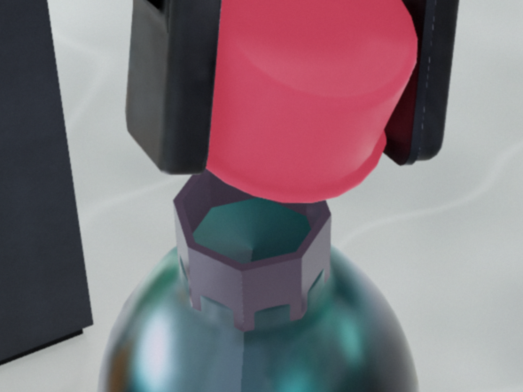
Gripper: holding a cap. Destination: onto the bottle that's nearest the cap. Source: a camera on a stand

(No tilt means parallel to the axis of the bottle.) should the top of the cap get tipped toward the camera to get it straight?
no

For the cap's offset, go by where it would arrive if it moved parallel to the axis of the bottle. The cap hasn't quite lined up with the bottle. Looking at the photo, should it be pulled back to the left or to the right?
It should be pulled back to the left.

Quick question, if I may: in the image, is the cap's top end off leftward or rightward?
It is off 15° rightward.

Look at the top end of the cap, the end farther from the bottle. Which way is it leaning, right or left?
Right

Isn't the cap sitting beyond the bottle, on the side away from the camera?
No

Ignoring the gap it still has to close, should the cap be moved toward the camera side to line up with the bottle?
No

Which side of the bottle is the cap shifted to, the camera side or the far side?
The camera side, 9 mm.
